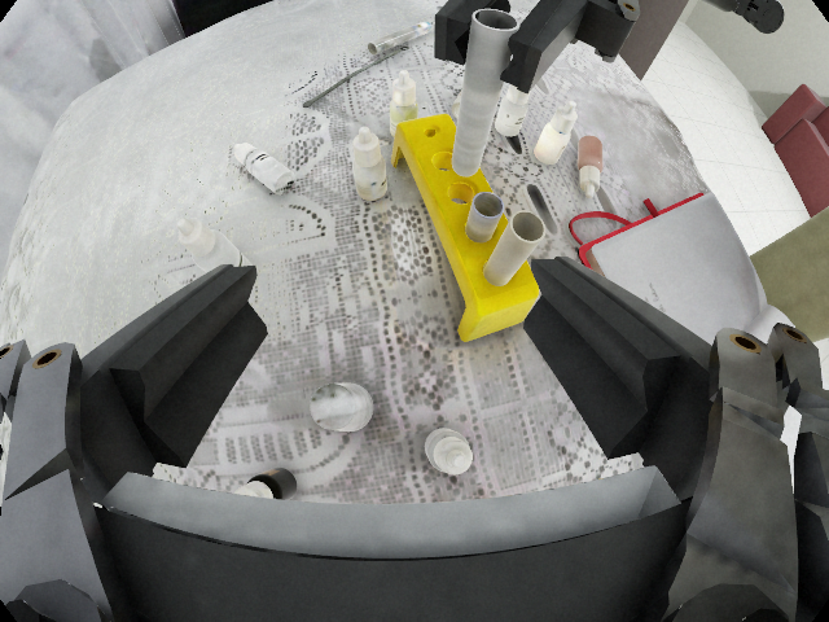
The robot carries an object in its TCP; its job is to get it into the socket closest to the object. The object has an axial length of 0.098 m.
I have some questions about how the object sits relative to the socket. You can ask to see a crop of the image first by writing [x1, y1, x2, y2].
[370, 110, 520, 260]
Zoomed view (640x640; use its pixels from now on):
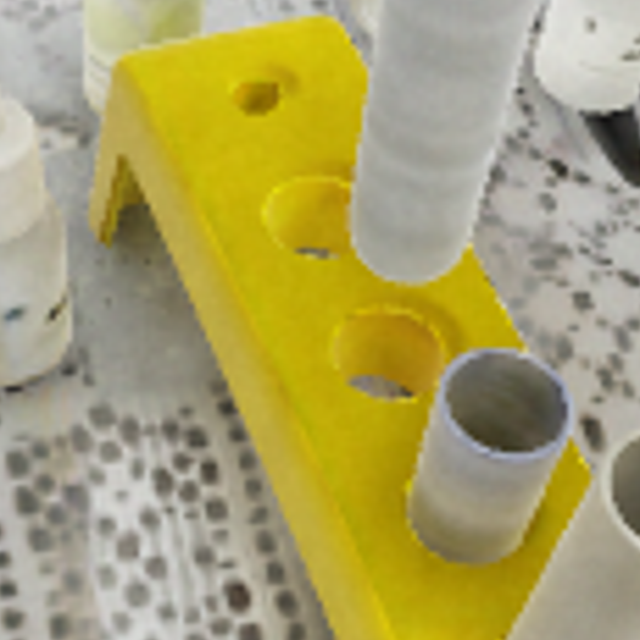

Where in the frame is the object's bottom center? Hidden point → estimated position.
(403, 250)

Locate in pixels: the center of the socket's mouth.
(389, 352)

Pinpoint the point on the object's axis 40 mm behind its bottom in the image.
(448, 48)

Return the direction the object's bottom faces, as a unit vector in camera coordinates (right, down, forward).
[0.00, 0.21, 0.98]

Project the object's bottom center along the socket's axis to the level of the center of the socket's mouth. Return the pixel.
(383, 334)

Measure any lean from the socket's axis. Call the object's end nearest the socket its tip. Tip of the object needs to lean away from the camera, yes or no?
No

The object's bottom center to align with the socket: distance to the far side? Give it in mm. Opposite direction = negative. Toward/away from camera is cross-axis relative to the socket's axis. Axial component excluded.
-3.0

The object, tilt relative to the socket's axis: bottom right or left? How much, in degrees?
0 deg

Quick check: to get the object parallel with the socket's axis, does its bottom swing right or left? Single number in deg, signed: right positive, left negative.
0
